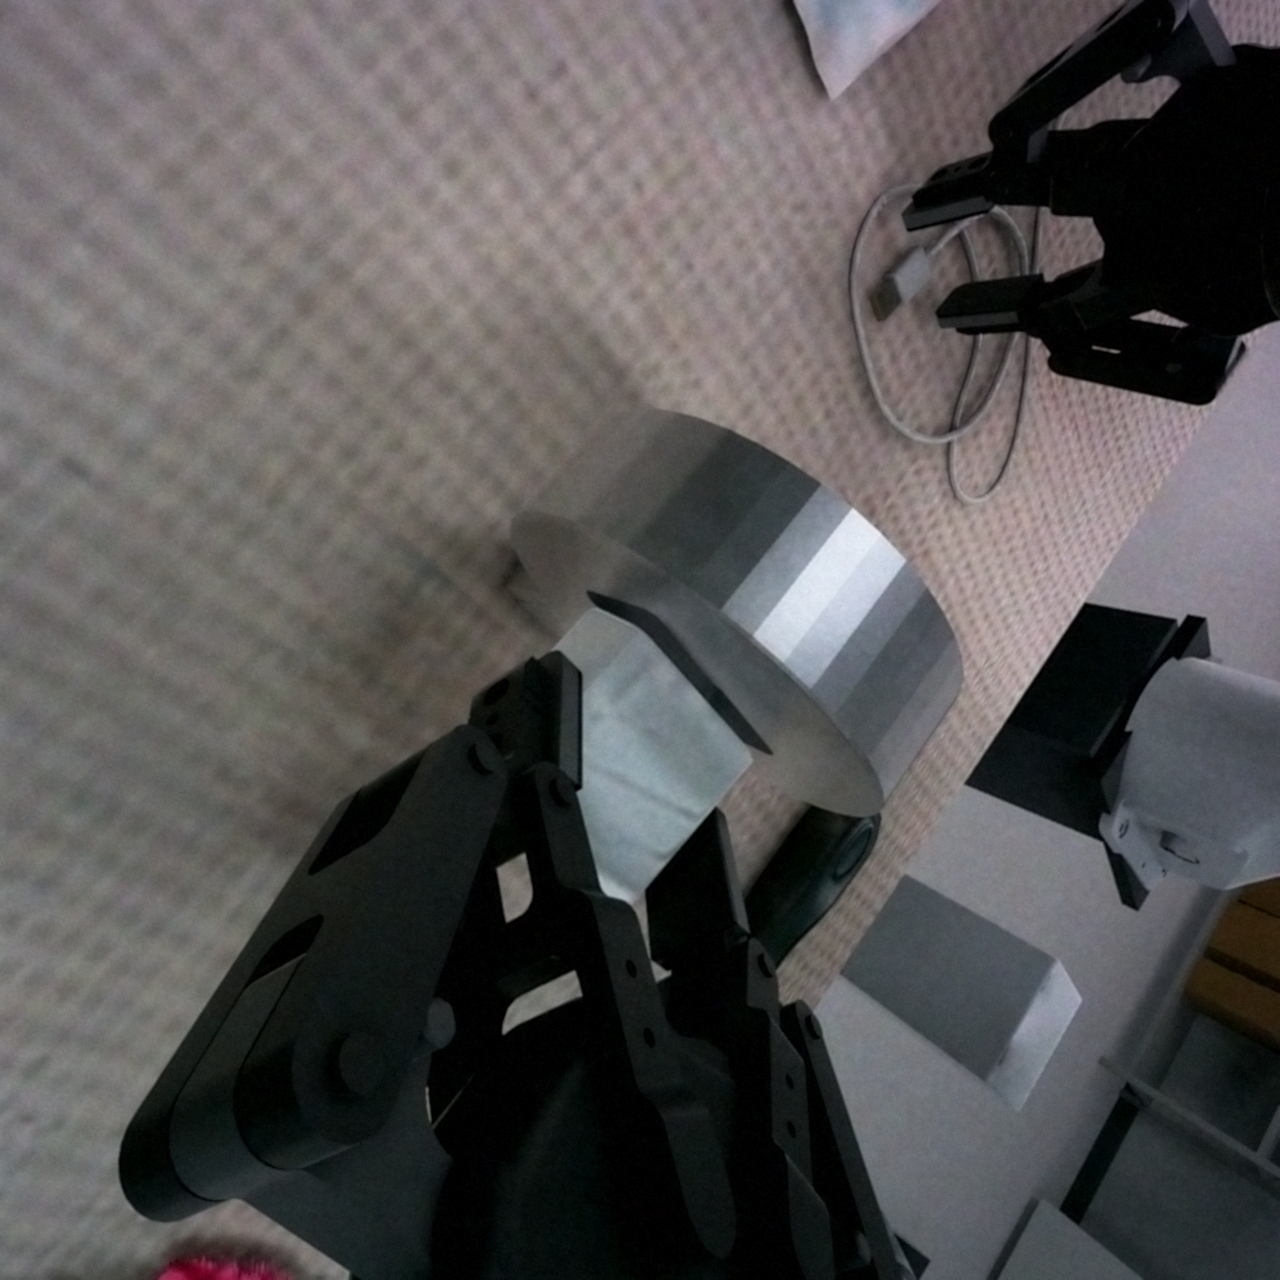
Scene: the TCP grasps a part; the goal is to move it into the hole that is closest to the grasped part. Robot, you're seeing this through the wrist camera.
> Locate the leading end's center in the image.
(676, 682)
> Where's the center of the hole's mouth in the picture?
(681, 675)
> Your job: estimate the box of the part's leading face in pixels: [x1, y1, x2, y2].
[587, 600, 762, 762]
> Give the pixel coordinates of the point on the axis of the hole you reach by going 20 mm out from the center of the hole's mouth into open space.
(630, 738)
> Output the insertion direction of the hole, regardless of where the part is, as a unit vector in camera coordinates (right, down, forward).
[0.62, -0.75, 0.23]
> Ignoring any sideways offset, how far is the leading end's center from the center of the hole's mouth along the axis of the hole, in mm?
2 mm
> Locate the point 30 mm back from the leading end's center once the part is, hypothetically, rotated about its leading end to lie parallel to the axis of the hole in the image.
(598, 779)
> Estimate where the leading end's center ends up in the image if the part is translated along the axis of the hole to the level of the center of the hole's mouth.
(682, 674)
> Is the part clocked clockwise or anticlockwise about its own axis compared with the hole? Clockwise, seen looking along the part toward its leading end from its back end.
Anticlockwise
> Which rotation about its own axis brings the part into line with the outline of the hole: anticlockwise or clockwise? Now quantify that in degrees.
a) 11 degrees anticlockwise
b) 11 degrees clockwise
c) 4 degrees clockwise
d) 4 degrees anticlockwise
c
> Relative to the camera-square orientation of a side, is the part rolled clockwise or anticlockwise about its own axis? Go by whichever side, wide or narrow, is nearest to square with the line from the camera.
Clockwise
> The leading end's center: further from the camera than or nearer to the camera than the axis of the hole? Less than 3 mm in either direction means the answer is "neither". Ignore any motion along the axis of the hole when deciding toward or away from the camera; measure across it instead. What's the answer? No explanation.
neither
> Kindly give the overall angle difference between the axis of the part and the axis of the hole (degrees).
5 degrees
